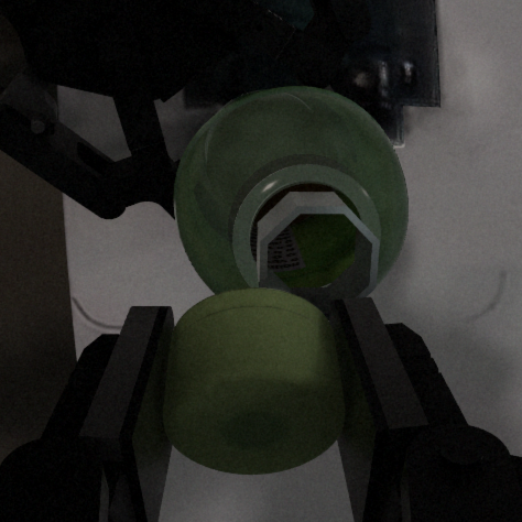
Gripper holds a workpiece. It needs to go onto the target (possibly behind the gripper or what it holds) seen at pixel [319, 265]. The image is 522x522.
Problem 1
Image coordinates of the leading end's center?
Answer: (252, 350)
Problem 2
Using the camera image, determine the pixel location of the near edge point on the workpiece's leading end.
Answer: (233, 289)
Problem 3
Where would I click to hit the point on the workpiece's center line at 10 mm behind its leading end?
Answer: (253, 393)
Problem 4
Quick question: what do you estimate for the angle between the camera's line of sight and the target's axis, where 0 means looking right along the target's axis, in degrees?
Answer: 20
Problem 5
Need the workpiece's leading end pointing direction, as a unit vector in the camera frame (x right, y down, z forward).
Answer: [0.05, -0.47, 0.88]
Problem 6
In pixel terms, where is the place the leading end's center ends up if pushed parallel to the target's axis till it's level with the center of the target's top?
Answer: (251, 331)
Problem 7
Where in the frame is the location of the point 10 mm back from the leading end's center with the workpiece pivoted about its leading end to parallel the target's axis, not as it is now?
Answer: (253, 377)
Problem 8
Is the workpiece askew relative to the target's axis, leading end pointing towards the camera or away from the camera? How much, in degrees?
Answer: 19° towards
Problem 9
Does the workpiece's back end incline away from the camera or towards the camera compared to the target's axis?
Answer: Away
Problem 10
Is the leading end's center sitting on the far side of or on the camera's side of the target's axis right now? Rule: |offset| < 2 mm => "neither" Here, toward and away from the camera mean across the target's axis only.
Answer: Far side
